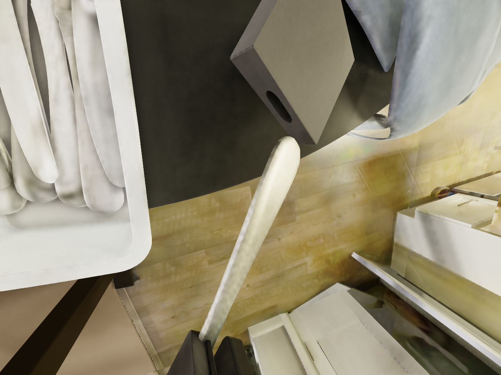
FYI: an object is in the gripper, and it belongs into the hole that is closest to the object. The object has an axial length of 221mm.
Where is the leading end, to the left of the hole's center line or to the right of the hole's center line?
right
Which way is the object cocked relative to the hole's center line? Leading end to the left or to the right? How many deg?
0°
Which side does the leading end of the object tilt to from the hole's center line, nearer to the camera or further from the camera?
further
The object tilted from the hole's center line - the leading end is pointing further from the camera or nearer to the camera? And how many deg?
further, 6°
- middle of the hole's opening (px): (279, 108)
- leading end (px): (294, 141)
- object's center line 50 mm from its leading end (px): (251, 239)
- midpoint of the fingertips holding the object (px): (203, 357)
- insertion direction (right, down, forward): [0.43, -0.89, 0.12]
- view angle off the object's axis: 58°
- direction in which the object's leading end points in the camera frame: [0.42, -0.88, 0.22]
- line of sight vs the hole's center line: 57°
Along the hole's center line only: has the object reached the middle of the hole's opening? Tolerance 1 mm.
no
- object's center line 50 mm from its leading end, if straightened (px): (249, 237)
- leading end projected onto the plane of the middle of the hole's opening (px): (303, 122)
